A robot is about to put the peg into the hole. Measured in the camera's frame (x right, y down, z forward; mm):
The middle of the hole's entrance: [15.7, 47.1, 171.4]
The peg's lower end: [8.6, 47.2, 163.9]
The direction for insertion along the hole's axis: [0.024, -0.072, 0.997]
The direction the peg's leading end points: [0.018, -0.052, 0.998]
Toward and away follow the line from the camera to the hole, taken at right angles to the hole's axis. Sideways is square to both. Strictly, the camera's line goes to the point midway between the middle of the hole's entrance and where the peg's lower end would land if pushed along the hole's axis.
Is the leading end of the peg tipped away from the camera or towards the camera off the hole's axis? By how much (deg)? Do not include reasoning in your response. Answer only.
Away, 1°
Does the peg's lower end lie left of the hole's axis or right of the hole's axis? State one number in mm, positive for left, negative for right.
6.8
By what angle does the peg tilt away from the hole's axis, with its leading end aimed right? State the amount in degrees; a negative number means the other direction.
0
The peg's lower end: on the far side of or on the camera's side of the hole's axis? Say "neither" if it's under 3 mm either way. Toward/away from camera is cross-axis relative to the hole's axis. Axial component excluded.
neither
